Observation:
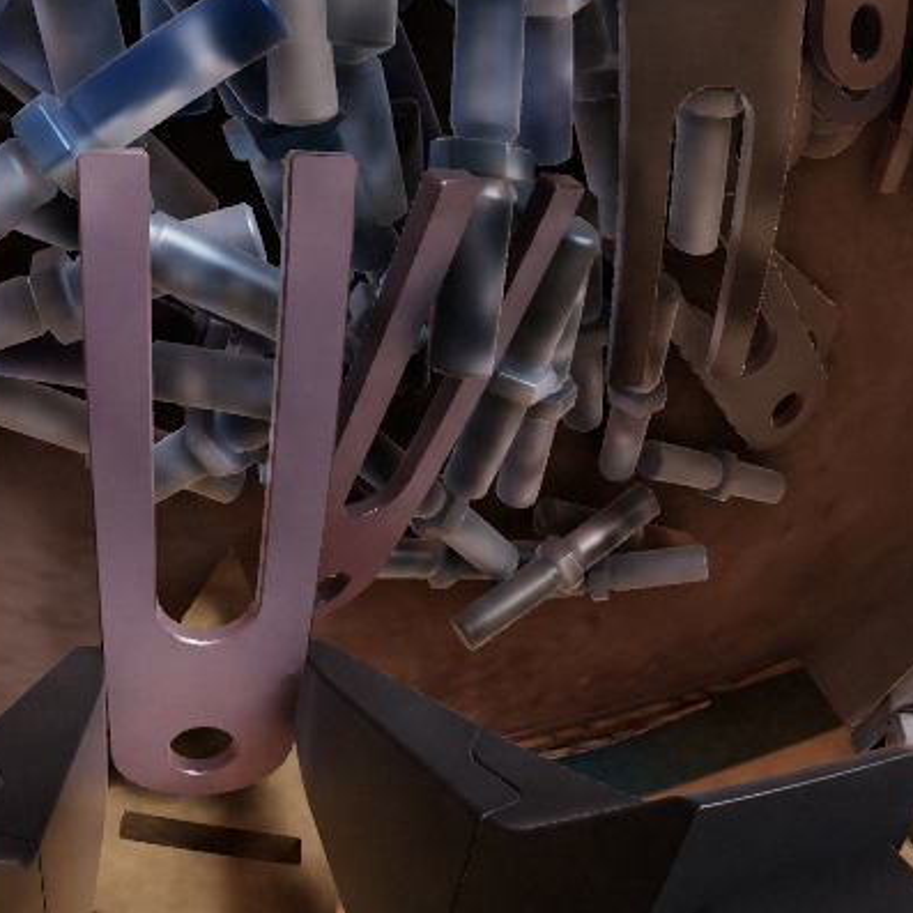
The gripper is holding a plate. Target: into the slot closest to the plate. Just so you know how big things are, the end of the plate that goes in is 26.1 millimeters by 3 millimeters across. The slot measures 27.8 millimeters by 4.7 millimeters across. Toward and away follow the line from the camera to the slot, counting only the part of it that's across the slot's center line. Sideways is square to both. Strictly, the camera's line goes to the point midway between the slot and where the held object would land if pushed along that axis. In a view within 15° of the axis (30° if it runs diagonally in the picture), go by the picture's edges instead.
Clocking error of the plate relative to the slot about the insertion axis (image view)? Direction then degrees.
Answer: CCW 7 deg

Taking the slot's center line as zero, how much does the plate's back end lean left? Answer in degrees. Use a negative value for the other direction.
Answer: 15

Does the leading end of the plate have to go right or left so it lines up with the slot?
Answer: Right

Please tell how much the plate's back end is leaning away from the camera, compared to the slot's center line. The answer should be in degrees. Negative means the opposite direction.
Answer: 7

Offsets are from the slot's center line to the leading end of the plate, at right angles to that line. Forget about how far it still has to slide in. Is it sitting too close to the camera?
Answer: No

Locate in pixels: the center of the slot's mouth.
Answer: [212, 839]

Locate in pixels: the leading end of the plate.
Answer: [199, 788]

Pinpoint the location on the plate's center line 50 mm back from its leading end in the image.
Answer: [211, 492]

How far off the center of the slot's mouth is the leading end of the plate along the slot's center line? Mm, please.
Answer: 3.6 mm

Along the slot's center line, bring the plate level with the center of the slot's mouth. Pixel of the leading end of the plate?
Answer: [194, 799]

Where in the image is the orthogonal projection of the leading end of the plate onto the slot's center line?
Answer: [218, 829]
